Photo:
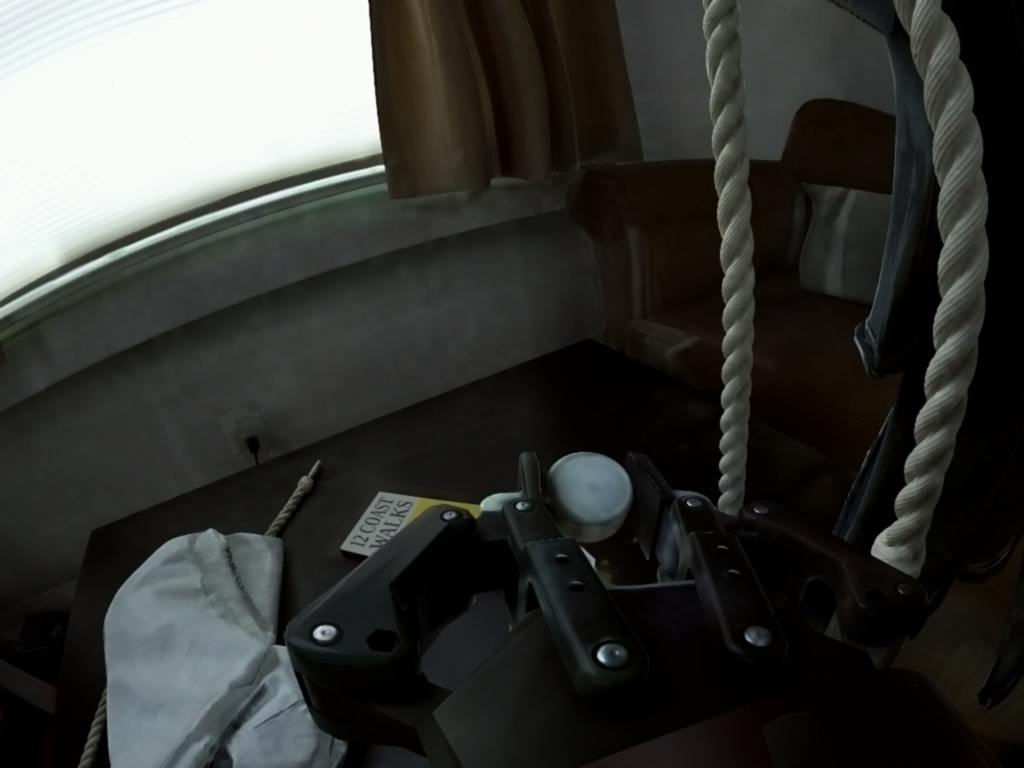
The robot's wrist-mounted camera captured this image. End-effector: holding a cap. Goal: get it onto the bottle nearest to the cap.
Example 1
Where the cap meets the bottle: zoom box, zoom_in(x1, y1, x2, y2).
zoom_in(470, 430, 680, 640)
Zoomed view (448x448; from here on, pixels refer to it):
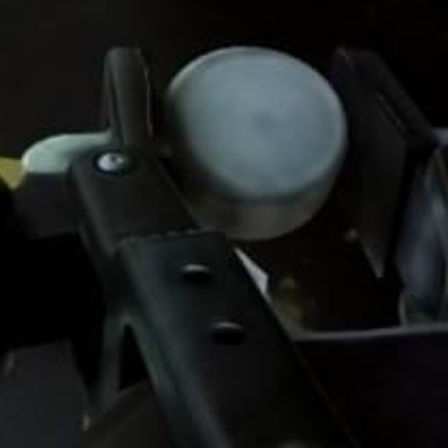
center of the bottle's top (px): x=203, y=291
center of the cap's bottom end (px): x=243, y=159
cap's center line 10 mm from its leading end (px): x=253, y=126
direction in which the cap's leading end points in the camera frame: [-0.03, 0.71, 0.70]
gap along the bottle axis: 35 mm
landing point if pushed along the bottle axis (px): x=250, y=294
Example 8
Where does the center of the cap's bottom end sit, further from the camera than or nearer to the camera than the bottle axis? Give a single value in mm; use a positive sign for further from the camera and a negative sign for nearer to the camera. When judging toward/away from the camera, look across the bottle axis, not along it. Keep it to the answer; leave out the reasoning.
-2
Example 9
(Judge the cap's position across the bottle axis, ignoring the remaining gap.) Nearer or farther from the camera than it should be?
nearer
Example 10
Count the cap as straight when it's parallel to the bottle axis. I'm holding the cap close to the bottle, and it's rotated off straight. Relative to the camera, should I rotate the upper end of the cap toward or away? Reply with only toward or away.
away
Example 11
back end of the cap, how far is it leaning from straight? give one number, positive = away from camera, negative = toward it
-16°
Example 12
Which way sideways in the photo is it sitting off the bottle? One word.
right
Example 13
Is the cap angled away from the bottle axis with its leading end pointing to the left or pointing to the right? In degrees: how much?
left, 10°
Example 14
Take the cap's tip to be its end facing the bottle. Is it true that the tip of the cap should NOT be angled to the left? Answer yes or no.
yes
